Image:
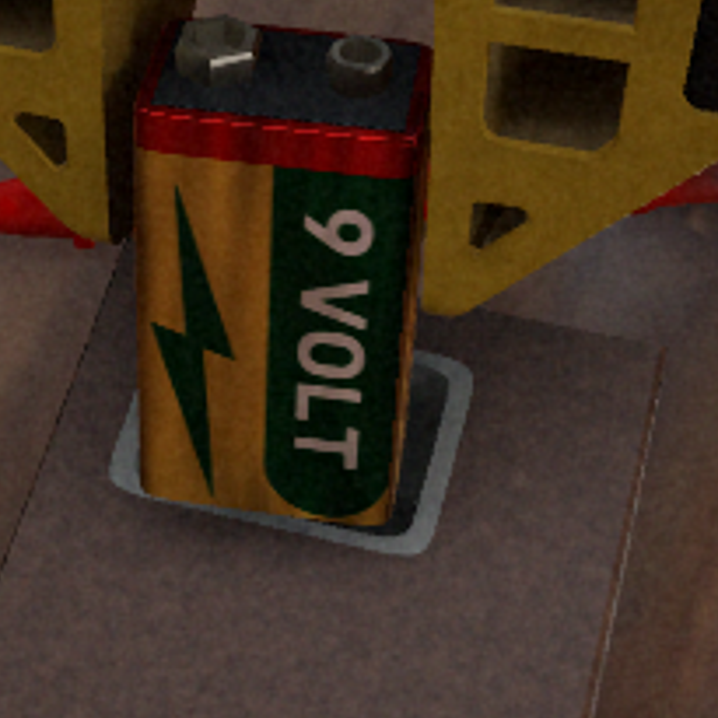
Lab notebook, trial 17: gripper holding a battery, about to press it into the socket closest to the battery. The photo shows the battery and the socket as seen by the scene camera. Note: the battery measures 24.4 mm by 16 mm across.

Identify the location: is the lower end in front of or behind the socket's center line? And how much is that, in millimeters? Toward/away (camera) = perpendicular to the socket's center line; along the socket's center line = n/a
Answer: 5.8 mm in front
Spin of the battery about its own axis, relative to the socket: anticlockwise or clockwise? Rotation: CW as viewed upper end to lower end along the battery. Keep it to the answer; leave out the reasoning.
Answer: anticlockwise
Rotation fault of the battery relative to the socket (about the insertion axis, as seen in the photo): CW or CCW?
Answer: CCW
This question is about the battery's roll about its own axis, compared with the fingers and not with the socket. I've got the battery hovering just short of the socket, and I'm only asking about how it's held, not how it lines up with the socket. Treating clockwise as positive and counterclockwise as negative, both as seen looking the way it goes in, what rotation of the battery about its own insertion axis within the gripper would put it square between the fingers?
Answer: 7°
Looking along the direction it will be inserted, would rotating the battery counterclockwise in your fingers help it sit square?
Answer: No
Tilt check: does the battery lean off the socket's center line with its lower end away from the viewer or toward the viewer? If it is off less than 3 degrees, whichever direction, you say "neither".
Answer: toward
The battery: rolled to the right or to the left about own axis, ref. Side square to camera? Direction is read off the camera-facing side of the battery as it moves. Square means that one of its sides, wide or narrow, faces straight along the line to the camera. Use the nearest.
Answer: left
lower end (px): [274, 460]
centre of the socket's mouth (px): [292, 424]
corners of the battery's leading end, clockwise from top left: [166, 390], [407, 420], [389, 535], [134, 501]
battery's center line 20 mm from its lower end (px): [279, 303]
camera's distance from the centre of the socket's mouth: 22.4 cm
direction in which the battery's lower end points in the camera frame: [-0.01, 0.78, 0.63]
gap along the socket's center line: 3.3 mm
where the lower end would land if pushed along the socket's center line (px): [275, 476]
